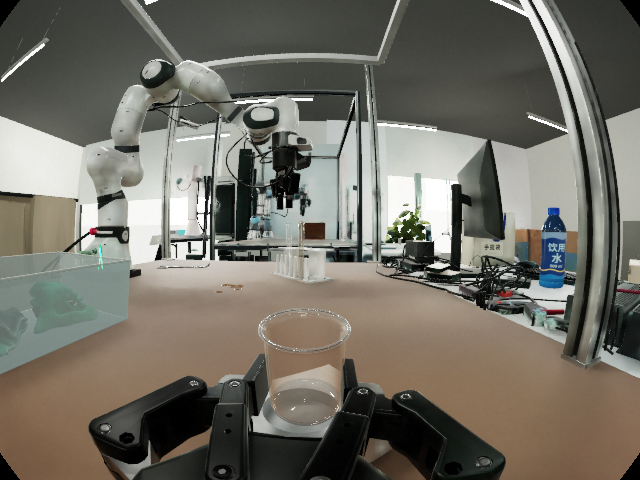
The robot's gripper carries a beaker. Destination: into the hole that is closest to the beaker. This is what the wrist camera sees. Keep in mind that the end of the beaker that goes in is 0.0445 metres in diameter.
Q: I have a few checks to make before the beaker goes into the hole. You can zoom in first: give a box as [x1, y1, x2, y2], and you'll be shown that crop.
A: [240, 290, 420, 470]
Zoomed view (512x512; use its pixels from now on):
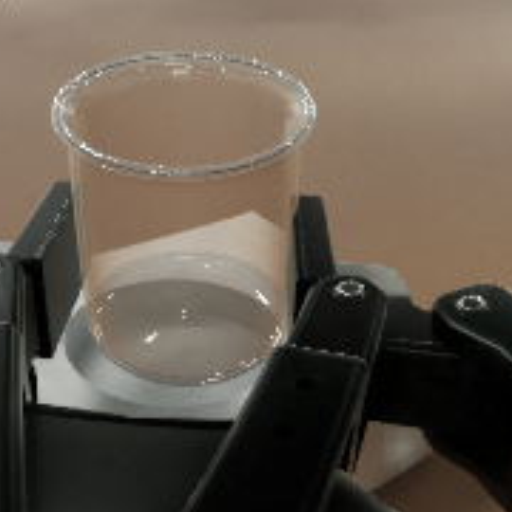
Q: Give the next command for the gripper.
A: Tilt the beaker's top 8 degrees away from the camera, pivoting on its bottom. Move the beaker 3 mm left. Then guide it straight in.
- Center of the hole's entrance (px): [173, 336]
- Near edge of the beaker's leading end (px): [190, 391]
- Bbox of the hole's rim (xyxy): [63, 279, 284, 406]
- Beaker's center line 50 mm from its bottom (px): [183, 141]
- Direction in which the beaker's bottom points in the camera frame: [-0.01, 0.99, 0.16]
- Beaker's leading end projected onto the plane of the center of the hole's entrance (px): [188, 334]
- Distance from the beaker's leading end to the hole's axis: 3 mm
